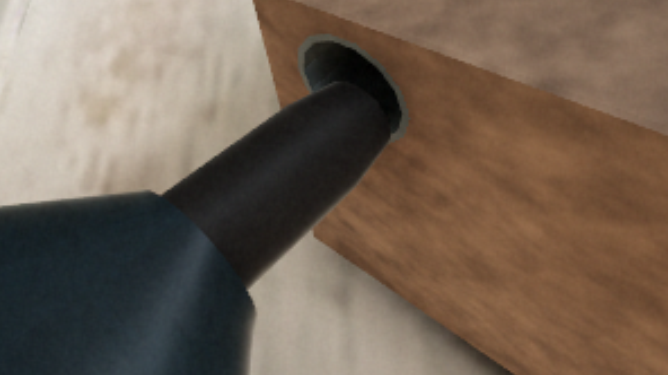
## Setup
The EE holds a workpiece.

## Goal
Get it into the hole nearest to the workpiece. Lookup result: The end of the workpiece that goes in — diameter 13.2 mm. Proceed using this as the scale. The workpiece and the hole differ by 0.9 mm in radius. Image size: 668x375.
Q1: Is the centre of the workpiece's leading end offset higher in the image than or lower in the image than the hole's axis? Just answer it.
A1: Lower
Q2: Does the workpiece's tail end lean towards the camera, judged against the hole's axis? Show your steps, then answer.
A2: If it were straight, the workpiece would be seen about 62° from end-on
It's seen about 58° from end-on
Its tail end leans 62 - 58 = 4° towards the camera, so its leading end points away from the camera
Answer: Yes
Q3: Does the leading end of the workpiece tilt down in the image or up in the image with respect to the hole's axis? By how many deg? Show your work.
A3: Leading end at (356,116)
30 mm back along its center line: (168,270)
If it were straight, that would be at (175,282)
The difference has a component of 14.3 px up in the image
At about 8.8 px/mm, that's 14.3 / 8.8 = 1.6 mm
Its tail end leans asin(1.6 / 30) = 3° that way, so its leading end points down in the image
Answer: Down, 3 deg
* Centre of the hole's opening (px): (349,90)
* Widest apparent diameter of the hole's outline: 121 px
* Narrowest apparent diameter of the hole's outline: 64 px
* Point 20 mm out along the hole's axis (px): (232,197)
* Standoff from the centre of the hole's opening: 2.1 mm
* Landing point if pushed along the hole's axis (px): (368,105)
